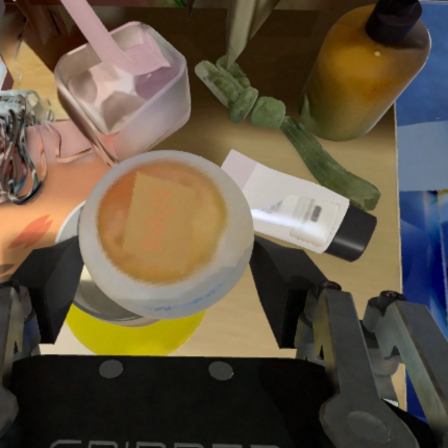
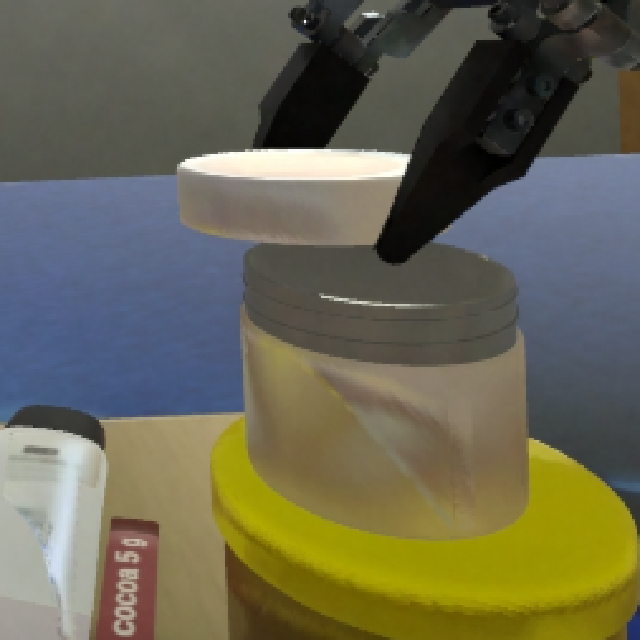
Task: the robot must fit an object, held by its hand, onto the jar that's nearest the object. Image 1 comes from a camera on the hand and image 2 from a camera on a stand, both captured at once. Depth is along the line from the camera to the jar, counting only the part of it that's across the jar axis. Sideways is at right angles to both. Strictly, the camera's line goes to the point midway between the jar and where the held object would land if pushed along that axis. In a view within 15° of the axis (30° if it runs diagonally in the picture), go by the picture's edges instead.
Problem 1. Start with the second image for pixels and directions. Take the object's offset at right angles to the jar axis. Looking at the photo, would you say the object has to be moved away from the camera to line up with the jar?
No
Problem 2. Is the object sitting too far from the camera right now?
Yes
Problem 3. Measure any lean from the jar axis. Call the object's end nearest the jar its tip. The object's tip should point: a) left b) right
a
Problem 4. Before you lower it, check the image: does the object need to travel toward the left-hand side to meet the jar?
No
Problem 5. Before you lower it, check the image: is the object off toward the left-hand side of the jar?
Yes
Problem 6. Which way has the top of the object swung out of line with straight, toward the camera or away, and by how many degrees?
Away from the camera, 4°
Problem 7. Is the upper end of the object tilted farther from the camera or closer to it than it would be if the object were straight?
farther
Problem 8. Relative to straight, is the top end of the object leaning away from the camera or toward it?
It leans 4 degrees away from the camera.
